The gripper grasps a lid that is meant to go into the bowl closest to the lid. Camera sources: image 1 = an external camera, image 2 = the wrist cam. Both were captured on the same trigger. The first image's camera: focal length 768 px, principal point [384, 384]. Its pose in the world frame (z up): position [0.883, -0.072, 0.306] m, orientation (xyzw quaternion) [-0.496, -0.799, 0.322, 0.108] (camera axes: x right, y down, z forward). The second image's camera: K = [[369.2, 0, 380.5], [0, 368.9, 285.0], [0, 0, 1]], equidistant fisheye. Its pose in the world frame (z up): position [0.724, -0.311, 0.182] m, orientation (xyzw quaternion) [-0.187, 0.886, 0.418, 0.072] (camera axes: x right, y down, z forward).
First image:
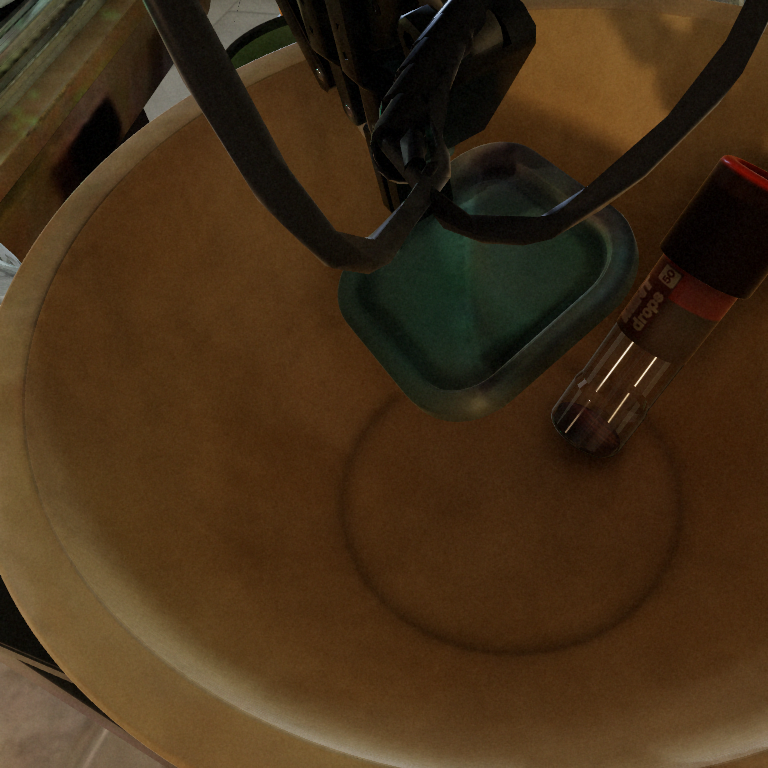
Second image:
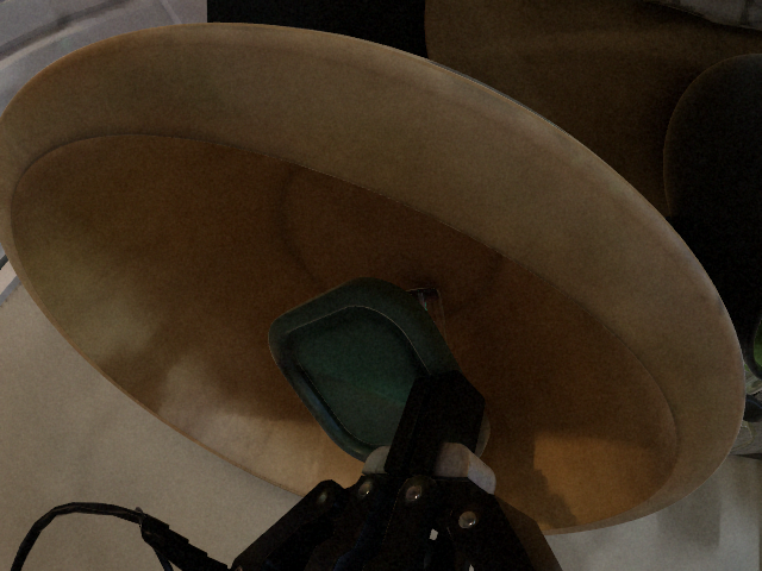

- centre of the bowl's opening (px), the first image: [504, 372]
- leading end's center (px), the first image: [478, 278]
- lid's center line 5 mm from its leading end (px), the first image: [473, 270]
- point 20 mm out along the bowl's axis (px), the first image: [502, 334]
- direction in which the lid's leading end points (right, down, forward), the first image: [0.45, 0.41, 0.79]
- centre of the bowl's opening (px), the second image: [338, 346]
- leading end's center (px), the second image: [372, 386]
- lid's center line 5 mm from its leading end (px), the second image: [365, 393]
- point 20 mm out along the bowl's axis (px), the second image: [324, 380]
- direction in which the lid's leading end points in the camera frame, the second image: [0.50, -0.44, 0.75]
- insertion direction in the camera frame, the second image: [0.28, -0.71, 0.64]
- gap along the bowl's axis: 21.5 mm
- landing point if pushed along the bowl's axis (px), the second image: [385, 346]
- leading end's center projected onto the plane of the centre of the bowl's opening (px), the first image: [481, 319]
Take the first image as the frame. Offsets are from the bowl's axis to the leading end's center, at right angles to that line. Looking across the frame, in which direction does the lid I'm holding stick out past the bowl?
To the left.
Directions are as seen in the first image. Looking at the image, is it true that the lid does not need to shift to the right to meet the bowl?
No
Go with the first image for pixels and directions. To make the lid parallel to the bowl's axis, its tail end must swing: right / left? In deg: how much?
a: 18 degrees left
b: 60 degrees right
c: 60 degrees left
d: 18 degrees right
d
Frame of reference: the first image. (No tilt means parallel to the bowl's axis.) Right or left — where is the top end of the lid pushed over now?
It is pushed over to the left.
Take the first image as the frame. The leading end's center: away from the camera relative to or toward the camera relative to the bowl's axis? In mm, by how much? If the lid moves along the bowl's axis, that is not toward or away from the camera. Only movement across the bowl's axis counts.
26.2 mm away
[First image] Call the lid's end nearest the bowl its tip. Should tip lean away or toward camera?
toward
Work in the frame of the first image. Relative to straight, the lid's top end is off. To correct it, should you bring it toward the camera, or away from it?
away
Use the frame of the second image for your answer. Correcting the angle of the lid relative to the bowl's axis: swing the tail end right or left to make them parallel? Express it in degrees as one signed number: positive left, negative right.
-18
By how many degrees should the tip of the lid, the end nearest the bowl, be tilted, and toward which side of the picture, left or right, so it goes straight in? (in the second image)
18° to the left
